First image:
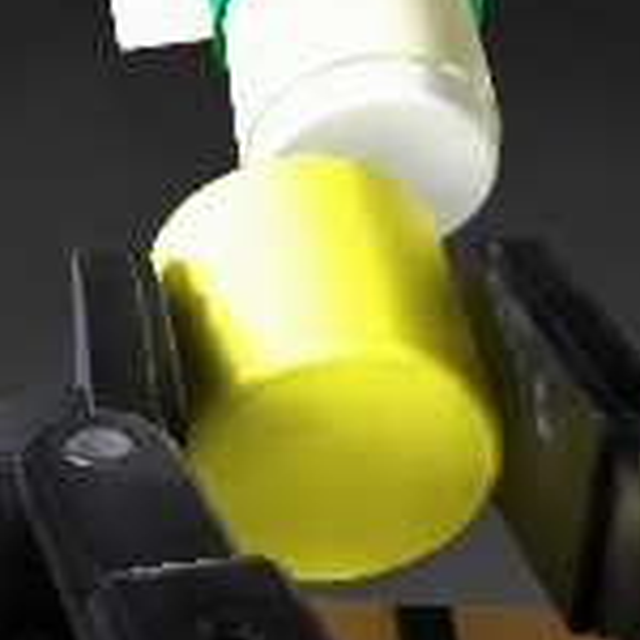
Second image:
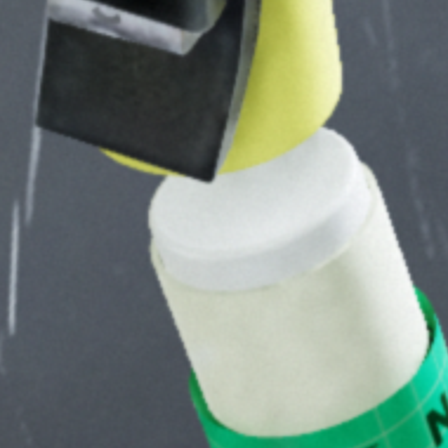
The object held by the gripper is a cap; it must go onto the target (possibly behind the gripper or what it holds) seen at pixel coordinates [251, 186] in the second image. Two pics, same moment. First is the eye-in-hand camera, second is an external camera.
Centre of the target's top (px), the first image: (376, 184)
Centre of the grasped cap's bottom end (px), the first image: (293, 276)
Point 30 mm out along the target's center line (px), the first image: (420, 419)
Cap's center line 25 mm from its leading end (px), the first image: (332, 444)
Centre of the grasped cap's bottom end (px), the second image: (210, 92)
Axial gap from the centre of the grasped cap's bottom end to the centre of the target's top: 7.0 mm
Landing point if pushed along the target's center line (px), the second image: (228, 141)
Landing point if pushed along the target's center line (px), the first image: (286, 226)
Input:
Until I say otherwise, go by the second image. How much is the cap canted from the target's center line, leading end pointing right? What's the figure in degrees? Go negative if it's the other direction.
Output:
-9
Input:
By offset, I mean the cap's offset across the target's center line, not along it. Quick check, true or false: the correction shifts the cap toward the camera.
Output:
True
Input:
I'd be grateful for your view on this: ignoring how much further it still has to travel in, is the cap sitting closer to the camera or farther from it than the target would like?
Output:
farther
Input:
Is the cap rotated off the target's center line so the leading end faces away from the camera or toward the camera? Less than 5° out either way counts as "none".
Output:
Away
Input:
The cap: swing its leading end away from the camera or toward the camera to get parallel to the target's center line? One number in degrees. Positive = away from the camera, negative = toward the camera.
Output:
-7
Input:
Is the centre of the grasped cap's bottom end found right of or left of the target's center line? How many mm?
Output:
Left, 0.7 mm
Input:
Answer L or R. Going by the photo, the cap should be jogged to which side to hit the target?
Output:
R
